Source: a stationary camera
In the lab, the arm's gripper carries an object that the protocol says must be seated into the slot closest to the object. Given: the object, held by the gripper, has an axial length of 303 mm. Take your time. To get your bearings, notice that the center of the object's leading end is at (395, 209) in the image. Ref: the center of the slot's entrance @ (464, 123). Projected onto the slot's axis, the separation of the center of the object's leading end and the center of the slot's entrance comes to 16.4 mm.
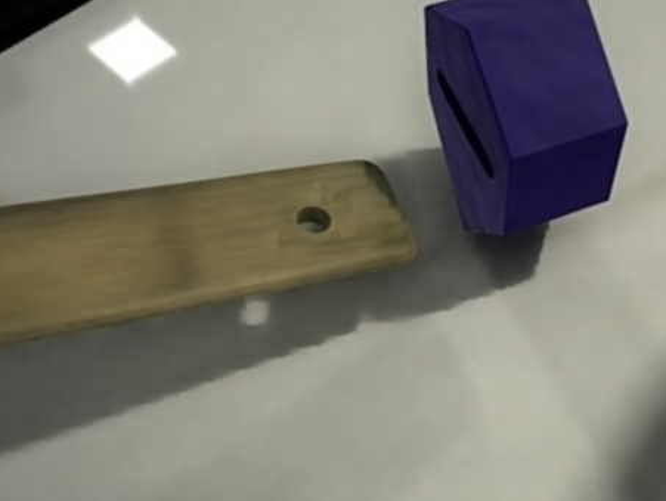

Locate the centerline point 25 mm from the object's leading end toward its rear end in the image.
(270, 228)
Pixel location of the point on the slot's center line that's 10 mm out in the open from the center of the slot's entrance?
(415, 137)
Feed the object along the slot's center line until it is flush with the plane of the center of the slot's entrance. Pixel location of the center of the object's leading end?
(471, 184)
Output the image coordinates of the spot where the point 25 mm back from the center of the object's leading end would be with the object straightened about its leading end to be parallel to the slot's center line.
(272, 248)
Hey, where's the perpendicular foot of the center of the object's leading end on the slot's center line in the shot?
(383, 147)
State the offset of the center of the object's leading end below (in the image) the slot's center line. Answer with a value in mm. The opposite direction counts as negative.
11.7
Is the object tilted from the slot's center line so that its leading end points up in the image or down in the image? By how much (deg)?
8° down
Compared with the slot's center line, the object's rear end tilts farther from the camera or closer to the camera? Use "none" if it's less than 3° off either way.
closer
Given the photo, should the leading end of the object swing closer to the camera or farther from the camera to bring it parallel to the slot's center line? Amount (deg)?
13° closer
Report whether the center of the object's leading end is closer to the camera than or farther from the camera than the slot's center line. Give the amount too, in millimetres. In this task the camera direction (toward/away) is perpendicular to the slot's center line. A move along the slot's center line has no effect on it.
9.0 mm farther
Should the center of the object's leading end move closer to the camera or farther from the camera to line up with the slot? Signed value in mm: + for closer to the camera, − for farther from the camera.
9.0
